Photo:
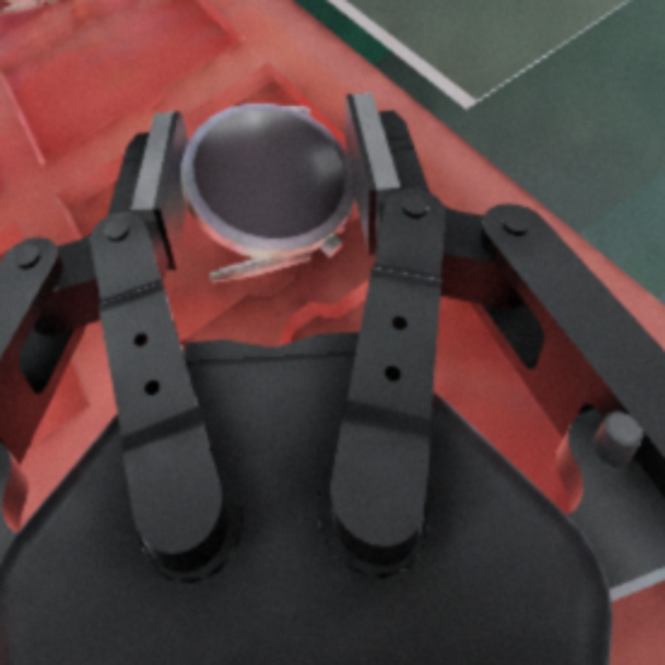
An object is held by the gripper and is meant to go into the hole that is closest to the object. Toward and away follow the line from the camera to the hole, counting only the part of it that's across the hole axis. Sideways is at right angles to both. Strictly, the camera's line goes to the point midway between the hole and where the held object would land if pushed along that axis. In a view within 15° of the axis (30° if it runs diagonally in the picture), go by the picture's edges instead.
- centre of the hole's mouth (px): [213, 192]
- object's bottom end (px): [263, 190]
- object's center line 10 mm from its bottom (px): [269, 170]
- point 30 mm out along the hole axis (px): [184, 138]
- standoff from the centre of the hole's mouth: 21.6 mm
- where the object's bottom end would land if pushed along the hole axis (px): [279, 227]
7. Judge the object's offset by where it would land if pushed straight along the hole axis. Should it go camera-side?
No.
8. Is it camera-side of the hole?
Yes.
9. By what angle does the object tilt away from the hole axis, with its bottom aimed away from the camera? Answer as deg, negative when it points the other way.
9
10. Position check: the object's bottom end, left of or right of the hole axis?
right
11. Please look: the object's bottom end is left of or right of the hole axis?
right
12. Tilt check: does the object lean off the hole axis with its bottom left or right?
left
